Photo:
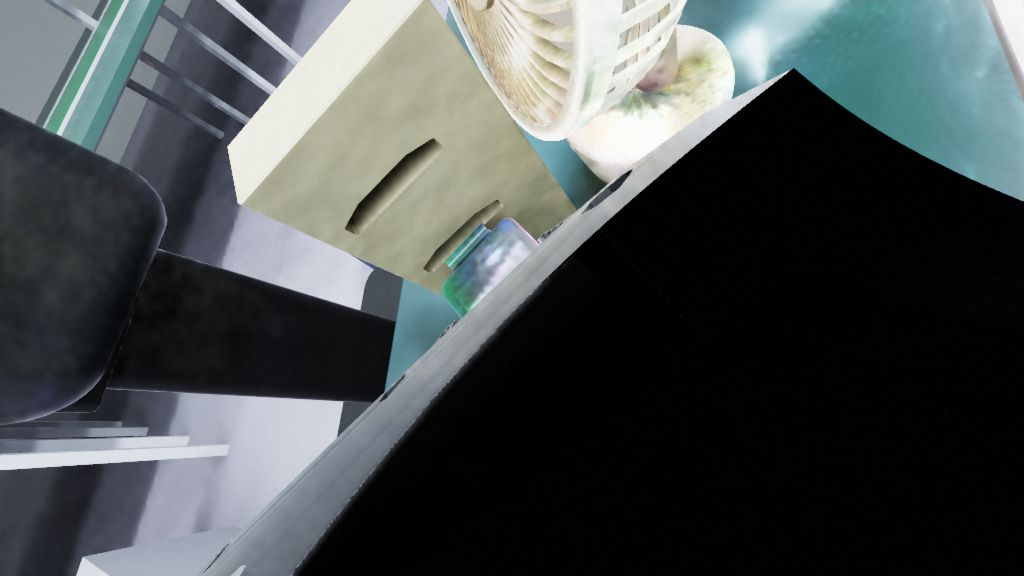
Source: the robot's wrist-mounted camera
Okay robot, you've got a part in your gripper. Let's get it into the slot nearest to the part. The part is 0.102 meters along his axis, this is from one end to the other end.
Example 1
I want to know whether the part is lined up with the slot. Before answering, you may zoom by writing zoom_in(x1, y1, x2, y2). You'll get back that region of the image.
zoom_in(370, 140, 530, 300)
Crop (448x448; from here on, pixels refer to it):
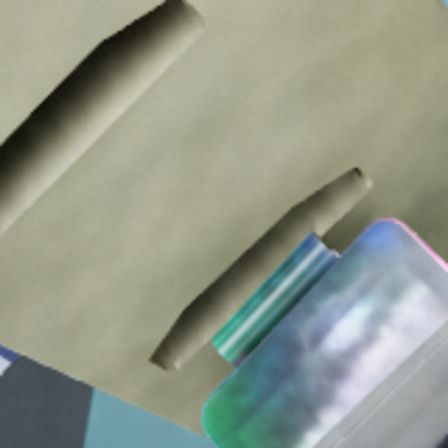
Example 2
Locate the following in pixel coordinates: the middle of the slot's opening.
(255, 270)
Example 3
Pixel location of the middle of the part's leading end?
(266, 287)
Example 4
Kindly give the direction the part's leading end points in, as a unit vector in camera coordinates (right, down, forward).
[-0.59, -0.66, 0.47]
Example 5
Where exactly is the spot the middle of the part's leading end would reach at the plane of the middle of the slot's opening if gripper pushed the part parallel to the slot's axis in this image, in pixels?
(254, 269)
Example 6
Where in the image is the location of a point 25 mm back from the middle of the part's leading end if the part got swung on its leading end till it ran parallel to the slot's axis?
(330, 385)
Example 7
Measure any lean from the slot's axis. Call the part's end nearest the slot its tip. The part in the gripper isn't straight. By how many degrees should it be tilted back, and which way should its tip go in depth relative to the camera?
3°, tip away from the camera
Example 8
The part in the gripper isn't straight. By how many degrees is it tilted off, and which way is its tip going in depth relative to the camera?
3°, tip toward the camera
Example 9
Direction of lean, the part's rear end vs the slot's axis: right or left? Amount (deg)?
right, 6 degrees
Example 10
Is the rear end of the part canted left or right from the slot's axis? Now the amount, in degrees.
right, 6 degrees
